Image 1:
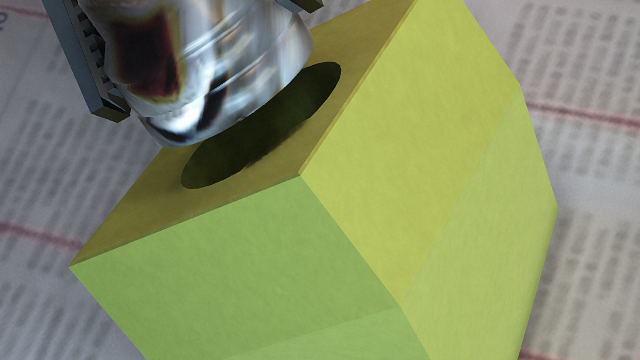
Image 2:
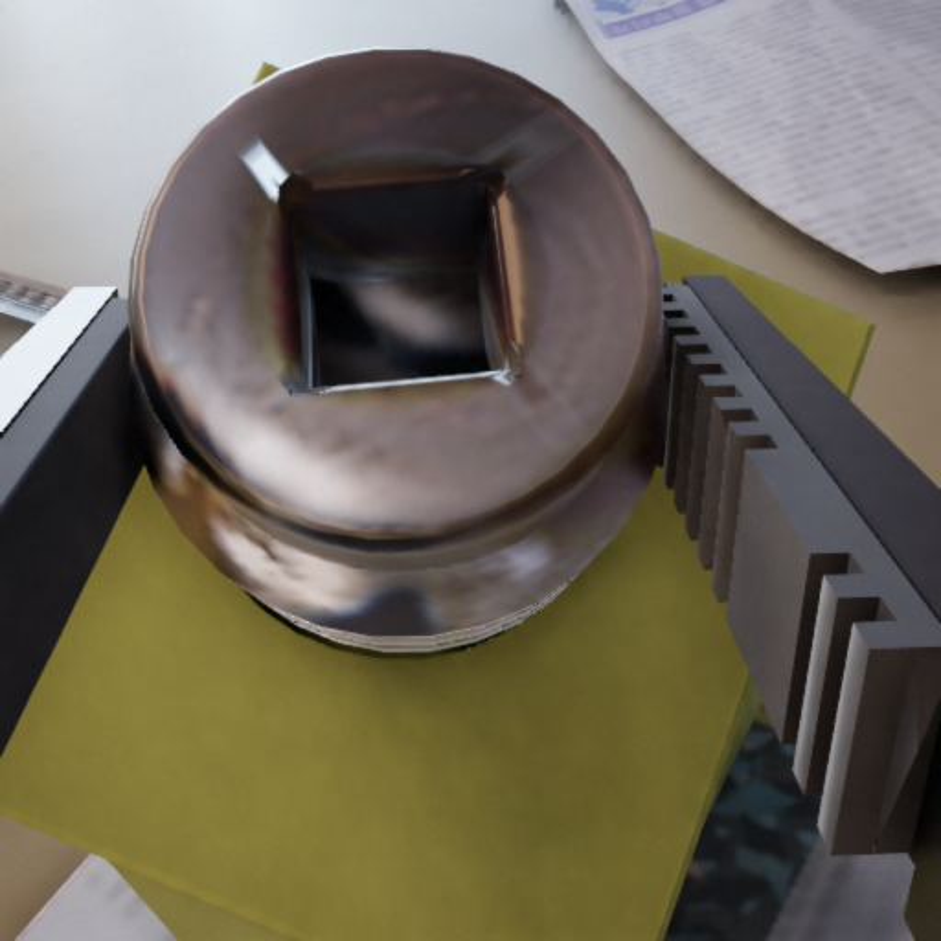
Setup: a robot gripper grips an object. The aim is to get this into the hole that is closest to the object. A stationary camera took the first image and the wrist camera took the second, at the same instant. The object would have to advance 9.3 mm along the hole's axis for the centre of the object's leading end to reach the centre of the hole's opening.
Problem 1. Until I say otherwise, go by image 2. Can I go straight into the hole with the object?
No. Swing the object's back end 3.5° to the right, pivoting on its leading end. Shift the object 1 mm toward the top of the picture. Then push it straight in.
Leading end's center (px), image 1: [235, 91]
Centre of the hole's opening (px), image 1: [259, 123]
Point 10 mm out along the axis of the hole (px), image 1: [233, 90]
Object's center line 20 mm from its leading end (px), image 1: [186, 19]
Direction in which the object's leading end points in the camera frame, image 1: [0.52, 0.77, 0.36]
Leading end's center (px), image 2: [408, 429]
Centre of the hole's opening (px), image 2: [403, 442]
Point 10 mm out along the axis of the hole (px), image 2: [407, 420]
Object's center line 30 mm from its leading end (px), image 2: [400, 322]
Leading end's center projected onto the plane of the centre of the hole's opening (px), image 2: [404, 449]
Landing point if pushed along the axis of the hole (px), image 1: [259, 122]
